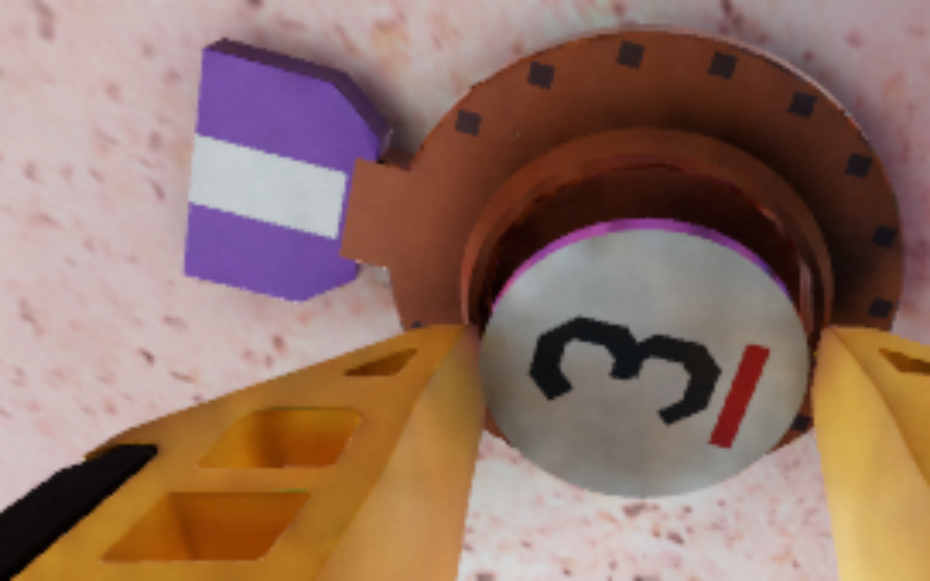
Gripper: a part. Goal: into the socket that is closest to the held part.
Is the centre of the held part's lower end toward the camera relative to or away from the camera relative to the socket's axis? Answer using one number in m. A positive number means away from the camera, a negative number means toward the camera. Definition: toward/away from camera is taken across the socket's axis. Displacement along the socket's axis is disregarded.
+0.003
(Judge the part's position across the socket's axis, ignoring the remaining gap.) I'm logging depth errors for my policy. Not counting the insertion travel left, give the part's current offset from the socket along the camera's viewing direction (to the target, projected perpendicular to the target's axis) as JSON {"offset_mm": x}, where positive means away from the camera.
{"offset_mm": 3}
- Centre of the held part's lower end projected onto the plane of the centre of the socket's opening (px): (645, 334)
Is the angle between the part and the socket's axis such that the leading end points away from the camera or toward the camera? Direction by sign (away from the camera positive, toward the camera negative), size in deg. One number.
0
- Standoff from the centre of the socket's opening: 0.005 m
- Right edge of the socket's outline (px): (810, 320)
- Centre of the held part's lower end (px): (645, 358)
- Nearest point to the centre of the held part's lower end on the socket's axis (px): (646, 339)
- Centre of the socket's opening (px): (646, 316)
